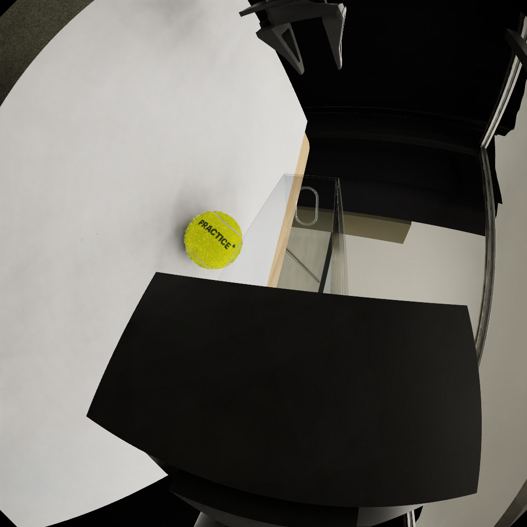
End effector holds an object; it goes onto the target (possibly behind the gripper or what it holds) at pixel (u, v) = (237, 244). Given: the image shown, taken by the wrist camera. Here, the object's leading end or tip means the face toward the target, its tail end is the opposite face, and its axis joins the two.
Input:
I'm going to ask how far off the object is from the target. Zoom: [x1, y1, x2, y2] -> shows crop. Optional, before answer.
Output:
[80, 130, 370, 420]
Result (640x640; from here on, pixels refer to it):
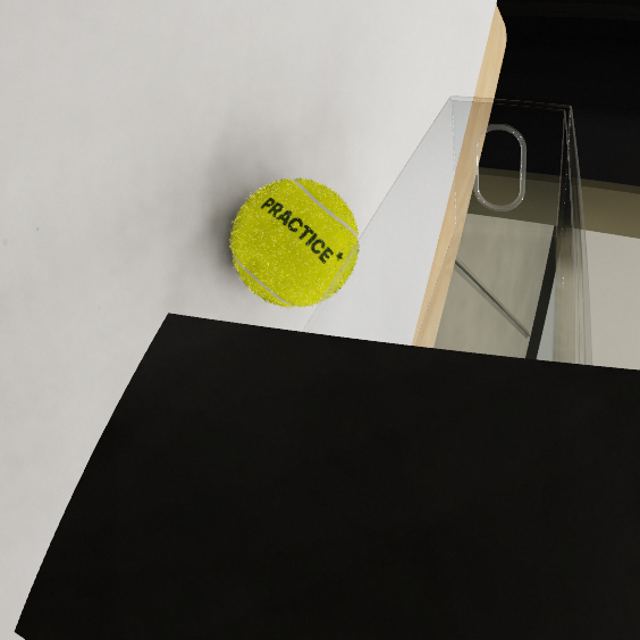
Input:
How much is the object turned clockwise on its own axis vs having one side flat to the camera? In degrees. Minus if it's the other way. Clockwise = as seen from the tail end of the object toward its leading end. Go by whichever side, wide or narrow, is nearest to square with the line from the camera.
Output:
-33
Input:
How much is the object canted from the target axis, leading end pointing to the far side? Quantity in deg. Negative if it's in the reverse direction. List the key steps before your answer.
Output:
If it were straight, the object would be seen about 64° from end-on
It's seen about 77° from end-on
Its tail end leans 77 - 64 = 13° to the far side, so its leading end points to the near side
Answer: -13
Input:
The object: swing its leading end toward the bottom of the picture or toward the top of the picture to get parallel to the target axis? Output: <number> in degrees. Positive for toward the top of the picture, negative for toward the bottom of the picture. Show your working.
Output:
Leading end at (408, 268)
50 mm back along its center line: (518, 277)
If it were straight, that would be at (513, 287)
The difference has a component of 10.7 px toward the top of the picture
At about 2.32 px/mm, that's 10.7 / 2.32 = 4.6 mm
Its tail end leans asin(4.6 / 50) = 5° that way, so its leading end points toward the bottom of the picture
Answer: 5
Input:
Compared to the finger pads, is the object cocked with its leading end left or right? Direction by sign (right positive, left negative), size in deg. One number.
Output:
-89
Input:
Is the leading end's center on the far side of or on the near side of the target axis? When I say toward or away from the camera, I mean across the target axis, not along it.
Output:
Far side
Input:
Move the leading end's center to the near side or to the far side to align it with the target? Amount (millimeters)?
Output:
Near side, 2.2 mm
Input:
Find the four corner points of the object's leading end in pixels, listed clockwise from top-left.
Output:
(451, 92), (455, 229), (334, 574), (267, 385)
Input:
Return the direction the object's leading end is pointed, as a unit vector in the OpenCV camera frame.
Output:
[-0.97, -0.09, 0.23]
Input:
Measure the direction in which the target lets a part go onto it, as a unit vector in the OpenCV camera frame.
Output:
[-0.88, -0.18, 0.43]
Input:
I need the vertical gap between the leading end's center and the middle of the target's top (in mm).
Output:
33.0 mm
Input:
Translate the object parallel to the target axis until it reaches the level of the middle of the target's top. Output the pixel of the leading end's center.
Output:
(348, 257)
